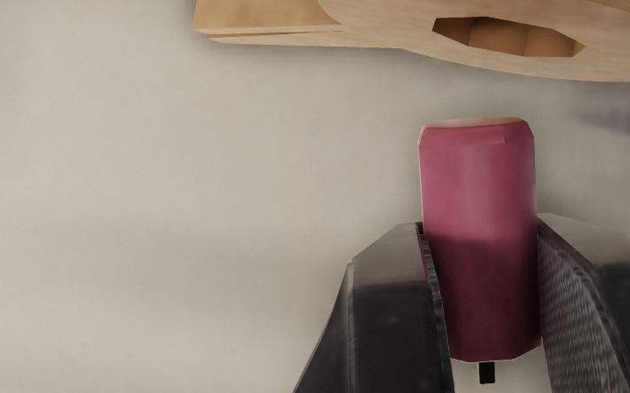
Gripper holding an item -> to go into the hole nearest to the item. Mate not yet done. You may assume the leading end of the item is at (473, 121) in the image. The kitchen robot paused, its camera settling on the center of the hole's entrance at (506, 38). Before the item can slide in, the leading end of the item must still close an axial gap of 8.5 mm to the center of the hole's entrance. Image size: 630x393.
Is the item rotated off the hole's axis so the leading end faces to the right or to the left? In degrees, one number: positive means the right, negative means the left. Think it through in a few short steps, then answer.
Leading end at (473, 121)
30 mm back along its center line: (486, 366)
If it were straight, that would be at (427, 376)
The difference has a component of 56.7 px to the right
At about 8.39 px/mm, that's 56.7 / 8.39 = 6.8 mm
Its rear end leans asin(6.8 / 30) = 13° that way, so its leading end points to the left
=> -13
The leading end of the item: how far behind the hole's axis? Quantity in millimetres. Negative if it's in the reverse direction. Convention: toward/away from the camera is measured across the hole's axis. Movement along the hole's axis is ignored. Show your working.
Leading end at (473, 121), hole at (506, 38)
Gap along the axis ≈ 8.5 mm
Pushed straight in, it lands at (486, 48)
Its miss has a component of 13.0 px away from the viewer
Scale that way ≈ 1.88 px/mm
Offset = 13.0 / 1.88 = 6.9 mm
=> 6.9
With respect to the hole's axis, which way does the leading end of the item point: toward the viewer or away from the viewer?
Toward
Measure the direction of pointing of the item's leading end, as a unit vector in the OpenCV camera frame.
[-0.07, -0.97, -0.21]
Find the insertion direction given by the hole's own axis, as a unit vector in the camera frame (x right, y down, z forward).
[0.17, -0.98, -0.04]
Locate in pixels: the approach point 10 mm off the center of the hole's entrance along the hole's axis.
(490, 131)
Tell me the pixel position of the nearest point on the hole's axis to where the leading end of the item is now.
(492, 117)
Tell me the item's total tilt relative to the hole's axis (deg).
17°
